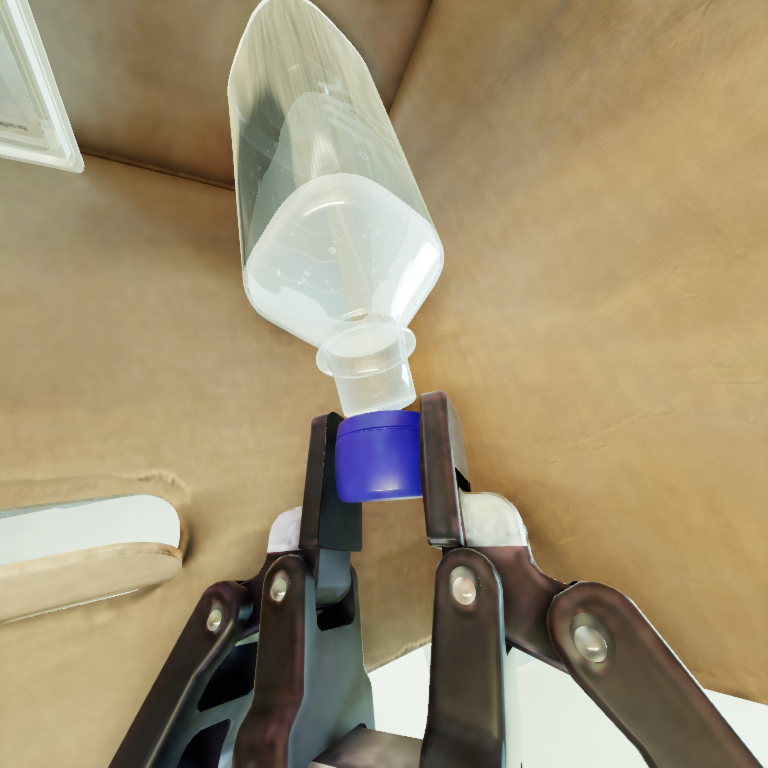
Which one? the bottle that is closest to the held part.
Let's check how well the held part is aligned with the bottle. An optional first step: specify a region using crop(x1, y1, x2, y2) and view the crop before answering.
crop(280, 350, 460, 530)
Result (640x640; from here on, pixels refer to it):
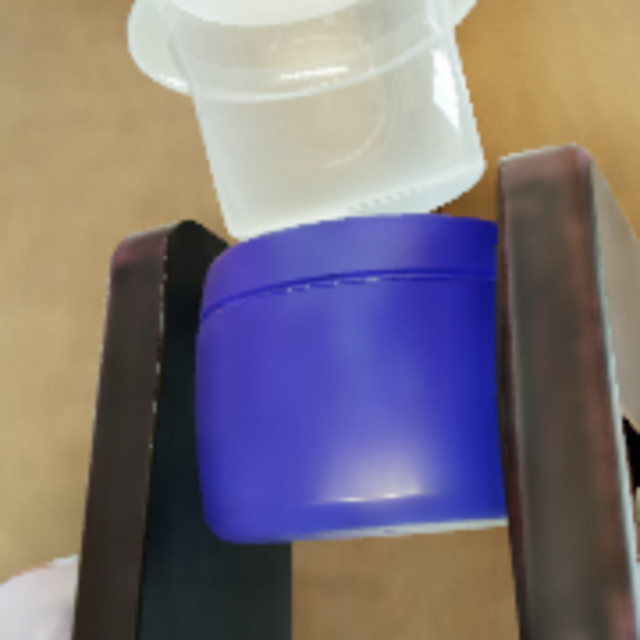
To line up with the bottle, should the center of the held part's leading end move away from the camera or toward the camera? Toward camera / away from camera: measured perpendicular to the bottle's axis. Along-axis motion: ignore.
Toward
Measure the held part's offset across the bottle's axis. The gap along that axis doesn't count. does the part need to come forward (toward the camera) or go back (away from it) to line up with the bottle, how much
forward, 1.7 mm
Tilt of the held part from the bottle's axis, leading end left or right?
Right
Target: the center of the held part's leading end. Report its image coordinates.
[373, 261]
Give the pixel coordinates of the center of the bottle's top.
[356, 199]
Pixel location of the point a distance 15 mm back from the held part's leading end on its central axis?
[386, 442]
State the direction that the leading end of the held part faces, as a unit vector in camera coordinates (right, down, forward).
[-0.07, -0.93, 0.37]
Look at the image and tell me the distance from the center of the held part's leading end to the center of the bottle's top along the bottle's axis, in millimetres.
5.2
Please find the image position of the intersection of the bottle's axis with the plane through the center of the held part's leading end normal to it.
[371, 256]
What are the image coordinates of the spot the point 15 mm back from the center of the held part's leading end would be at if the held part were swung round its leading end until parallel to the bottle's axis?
[417, 436]
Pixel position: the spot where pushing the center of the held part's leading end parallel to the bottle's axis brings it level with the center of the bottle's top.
[359, 204]
